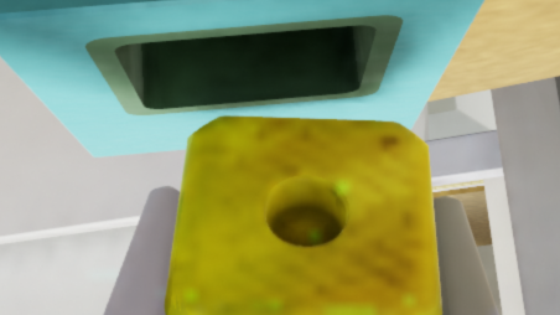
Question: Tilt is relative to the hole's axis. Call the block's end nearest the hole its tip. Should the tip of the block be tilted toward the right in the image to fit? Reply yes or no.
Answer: no
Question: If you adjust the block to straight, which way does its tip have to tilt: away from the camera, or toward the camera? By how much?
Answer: Toward the camera, 28 degrees
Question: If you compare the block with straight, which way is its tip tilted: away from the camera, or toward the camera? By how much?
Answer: Away from the camera, 28 degrees
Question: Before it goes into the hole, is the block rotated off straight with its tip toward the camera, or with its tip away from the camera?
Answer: It's rotated with its tip away from the camera.
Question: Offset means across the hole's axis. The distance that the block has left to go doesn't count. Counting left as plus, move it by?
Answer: 8 mm
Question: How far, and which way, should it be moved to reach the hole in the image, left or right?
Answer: 8 mm left
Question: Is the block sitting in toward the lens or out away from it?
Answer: out
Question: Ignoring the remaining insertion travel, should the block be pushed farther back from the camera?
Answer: No.
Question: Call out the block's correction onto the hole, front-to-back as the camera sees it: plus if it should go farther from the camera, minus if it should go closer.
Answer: -8 mm
